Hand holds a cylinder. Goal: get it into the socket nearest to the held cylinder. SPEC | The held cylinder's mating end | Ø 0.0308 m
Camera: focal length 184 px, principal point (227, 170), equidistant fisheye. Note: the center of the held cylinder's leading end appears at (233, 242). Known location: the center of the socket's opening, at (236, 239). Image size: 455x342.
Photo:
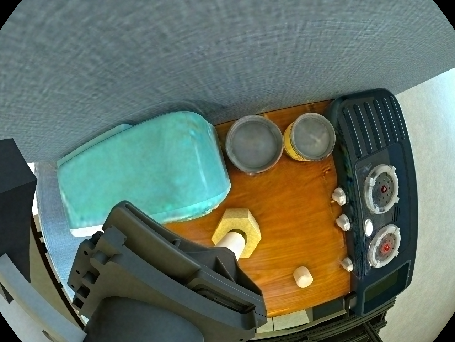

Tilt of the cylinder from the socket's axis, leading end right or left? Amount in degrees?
11° right

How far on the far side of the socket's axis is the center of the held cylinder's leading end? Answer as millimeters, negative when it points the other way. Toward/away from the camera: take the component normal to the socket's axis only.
-1.0

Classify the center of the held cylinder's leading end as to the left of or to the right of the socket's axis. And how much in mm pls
2.3 mm left

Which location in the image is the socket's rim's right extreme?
(247, 240)

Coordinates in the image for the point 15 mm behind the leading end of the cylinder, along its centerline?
(231, 246)

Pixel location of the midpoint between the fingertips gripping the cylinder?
(217, 260)

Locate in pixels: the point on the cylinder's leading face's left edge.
(222, 240)

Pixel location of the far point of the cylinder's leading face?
(232, 252)

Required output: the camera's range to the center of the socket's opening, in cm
26.0 cm

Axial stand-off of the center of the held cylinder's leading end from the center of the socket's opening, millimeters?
Hard to tell at this size: roughly 6 to 33 mm. A closer look would help.

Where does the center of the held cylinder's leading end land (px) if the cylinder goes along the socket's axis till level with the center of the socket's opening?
(234, 238)
